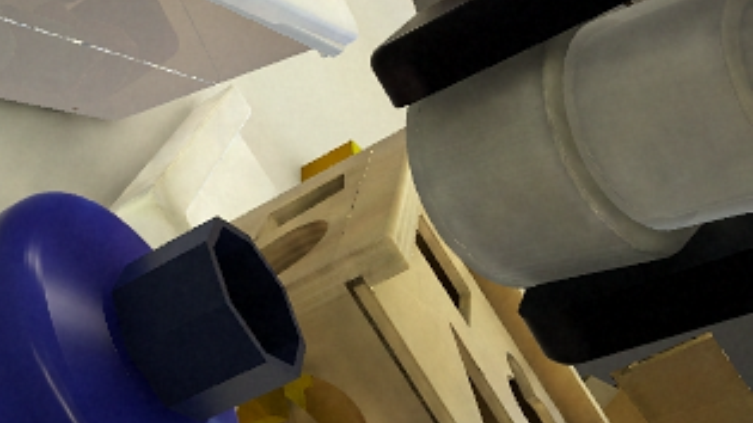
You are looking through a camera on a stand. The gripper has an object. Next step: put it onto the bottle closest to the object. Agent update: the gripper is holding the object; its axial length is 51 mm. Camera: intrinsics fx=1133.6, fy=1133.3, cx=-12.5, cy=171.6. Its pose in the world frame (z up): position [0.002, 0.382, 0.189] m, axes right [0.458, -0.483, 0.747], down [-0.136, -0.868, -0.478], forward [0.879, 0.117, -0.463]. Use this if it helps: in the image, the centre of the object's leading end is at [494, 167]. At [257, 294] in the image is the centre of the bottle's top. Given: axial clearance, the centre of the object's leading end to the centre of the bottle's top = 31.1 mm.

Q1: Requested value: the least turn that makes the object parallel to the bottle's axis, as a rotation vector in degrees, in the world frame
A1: [-6, 30, 0]

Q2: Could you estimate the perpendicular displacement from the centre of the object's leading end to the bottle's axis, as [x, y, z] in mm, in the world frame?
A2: [-2.0, -0.7, 0.0]

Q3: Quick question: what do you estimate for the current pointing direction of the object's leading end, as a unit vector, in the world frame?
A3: [0.50, 0.09, -0.86]

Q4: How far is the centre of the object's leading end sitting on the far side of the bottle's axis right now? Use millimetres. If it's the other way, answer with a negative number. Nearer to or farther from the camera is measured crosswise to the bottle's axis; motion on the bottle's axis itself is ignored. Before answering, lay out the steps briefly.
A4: Leading end at [494, 167], bottle at [257, 294]
Gap along the axis ≈ 31.1 mm
Pushed straight on, it lands at [258, 285]
Its miss has a component of 5.0 px away from the camera
Scale that way ≈ 2.63 px/mm
Offset = 5.0 / 2.63 = 1.9 mm
Answer: 1.9

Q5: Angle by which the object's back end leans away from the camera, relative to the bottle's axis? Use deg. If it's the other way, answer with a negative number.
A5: -30

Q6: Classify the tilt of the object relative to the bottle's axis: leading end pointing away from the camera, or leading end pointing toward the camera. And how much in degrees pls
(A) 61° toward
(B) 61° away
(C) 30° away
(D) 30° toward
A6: C

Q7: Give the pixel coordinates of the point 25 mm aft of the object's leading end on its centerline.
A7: [716, 97]

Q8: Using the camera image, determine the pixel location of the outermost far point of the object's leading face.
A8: [564, 142]

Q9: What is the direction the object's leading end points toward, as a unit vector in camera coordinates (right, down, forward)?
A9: [-0.46, 0.26, 0.85]

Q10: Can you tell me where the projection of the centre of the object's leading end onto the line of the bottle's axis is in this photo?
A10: [496, 175]

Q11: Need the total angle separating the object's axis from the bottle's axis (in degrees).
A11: 31°

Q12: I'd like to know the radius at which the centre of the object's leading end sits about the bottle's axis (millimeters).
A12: 2.1 mm
